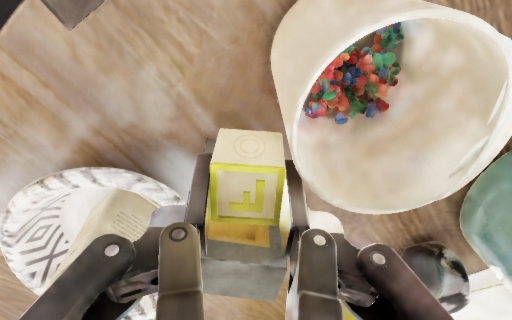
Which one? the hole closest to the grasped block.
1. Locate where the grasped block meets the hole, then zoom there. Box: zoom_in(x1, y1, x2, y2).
zoom_in(100, 80, 340, 320)
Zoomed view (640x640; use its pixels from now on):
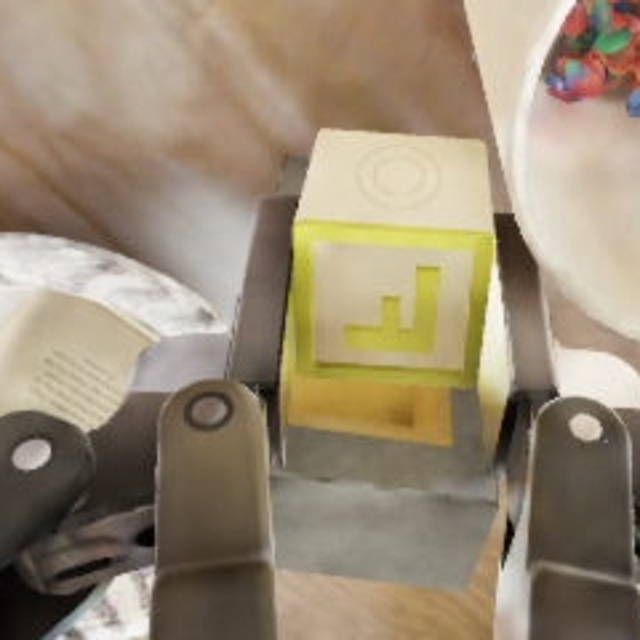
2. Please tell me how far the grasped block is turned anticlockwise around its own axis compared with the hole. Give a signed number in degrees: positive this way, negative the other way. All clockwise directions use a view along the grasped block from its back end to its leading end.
-2
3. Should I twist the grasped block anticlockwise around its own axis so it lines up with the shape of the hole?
yes
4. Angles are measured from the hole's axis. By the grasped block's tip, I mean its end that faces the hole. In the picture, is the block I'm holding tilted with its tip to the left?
No
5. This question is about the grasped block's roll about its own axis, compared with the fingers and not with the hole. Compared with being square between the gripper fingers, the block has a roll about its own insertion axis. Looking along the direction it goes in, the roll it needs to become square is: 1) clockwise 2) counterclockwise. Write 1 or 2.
2
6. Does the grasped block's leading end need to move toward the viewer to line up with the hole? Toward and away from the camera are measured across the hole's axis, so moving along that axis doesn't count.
no
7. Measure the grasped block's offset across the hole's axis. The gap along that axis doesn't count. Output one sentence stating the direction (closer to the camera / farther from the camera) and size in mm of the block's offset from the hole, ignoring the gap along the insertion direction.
The block is 11 mm closer to the camera.
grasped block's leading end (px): [391, 322]
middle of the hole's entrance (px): [358, 359]
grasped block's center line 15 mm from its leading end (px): [396, 250]
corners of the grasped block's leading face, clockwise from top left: [318, 264], [471, 275], [477, 391], [295, 378]
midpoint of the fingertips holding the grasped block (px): [390, 246]
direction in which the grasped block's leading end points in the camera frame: [-0.07, 0.85, 0.52]
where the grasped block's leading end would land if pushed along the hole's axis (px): [370, 402]
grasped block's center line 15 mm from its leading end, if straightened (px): [409, 252]
